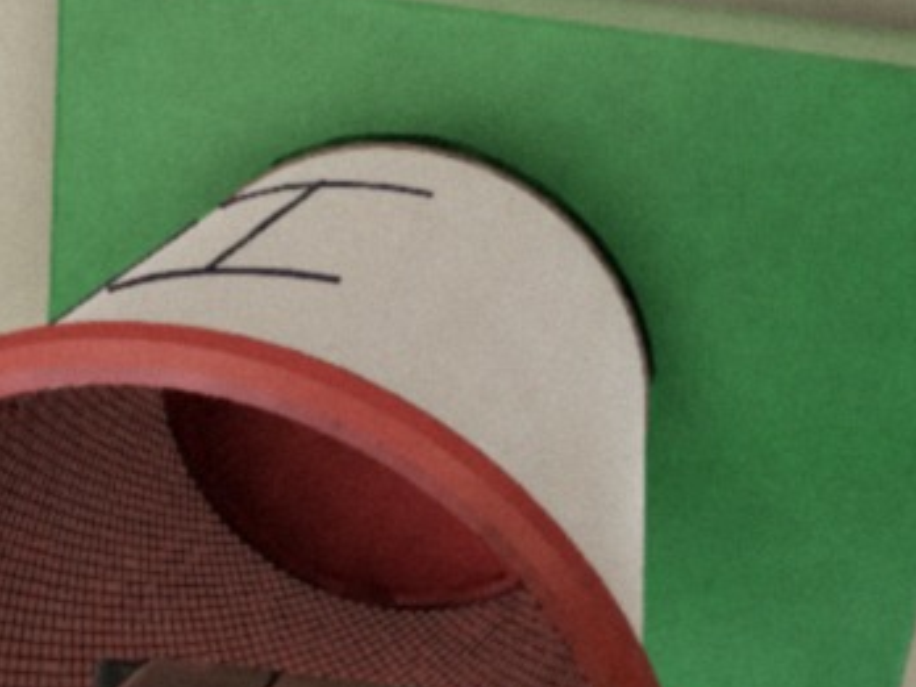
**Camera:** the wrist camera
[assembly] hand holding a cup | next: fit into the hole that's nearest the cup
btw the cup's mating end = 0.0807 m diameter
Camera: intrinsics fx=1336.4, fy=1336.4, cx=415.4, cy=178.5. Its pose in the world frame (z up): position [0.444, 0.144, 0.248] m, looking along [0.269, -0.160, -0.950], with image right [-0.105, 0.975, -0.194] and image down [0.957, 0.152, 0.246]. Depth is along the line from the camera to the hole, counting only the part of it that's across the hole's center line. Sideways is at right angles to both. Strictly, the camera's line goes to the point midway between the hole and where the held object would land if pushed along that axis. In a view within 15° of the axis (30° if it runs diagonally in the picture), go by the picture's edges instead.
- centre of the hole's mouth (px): [399, 379]
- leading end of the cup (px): [396, 383]
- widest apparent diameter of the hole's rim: 503 px
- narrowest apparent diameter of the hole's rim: 454 px
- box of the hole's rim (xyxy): [162, 133, 655, 605]
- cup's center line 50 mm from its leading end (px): [312, 542]
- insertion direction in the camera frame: [0.19, -0.25, 0.95]
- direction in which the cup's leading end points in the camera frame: [0.20, -0.25, 0.95]
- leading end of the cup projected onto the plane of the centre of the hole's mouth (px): [409, 359]
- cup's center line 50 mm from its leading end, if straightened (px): [312, 541]
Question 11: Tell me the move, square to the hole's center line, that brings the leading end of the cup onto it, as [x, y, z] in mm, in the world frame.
[3.9, -1.2, 0.0]
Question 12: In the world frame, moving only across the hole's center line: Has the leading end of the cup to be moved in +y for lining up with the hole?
no
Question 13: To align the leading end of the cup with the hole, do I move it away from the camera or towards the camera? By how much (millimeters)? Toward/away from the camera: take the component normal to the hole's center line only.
away, 4.1 mm
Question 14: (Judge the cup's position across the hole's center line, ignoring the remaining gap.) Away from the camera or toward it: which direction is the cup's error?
Toward the camera.
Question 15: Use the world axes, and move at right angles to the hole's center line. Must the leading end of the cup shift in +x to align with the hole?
yes
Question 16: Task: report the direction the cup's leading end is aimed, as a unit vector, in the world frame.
[0.00, 0.00, -1.00]
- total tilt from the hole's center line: 0°
